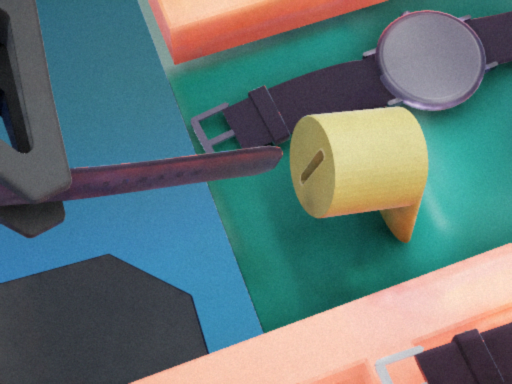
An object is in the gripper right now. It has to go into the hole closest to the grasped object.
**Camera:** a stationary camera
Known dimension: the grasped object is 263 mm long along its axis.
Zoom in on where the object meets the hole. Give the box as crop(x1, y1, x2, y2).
crop(100, 0, 410, 310)
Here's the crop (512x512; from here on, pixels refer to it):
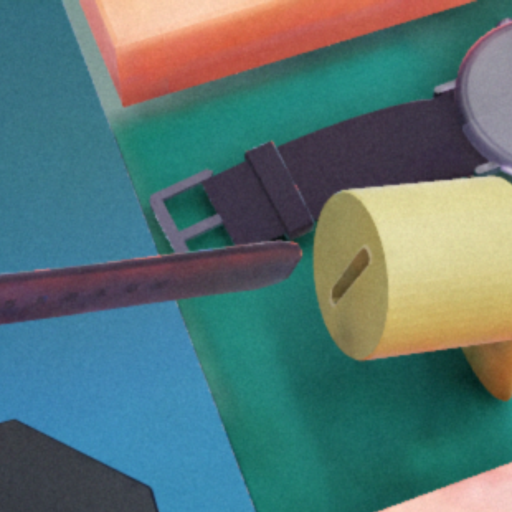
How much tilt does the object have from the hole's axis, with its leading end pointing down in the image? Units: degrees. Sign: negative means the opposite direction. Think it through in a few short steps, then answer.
Leading end at (294,262)
50 mm back along its center line: (67,282)
If it were straight, that would be at (69,287)
The difference has a component of 5.3 px up in the image
At about 4.95 px/mm, that's 5.3 / 4.95 = 1.1 mm
Its back end leans asin(1.1 / 50) = 1° that way, so its leading end points down in the image
Answer: 1
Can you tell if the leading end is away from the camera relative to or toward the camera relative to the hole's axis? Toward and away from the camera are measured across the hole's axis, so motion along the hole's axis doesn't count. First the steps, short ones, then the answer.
Leading end at (294,262), hole at (349,275)
Gap along the axis ≈ 10.7 mm
Pushed straight in, it lands at (339,257)
Its miss has a component of 7.7 px away from the camera
Scale that way ≈ 2.02 px/mm
Offset = 7.7 / 2.02 = 3.8 mm
Answer: Away
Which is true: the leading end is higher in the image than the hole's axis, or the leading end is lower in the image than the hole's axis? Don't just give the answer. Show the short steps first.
Leading end at (294,262), hole at (349,275)
Gap along the axis ≈ 10.7 mm
Pushed straight in, it lands at (339,257)
Its miss has a component of 19.4 px up in the image
Scale that way ≈ 4.66 px/mm
Offset = 19.4 / 4.66 = 4.2 mm
Answer: Higher
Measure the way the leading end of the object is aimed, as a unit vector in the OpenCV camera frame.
[0.93, -0.09, 0.37]
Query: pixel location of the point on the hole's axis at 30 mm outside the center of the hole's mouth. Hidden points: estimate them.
(219,291)
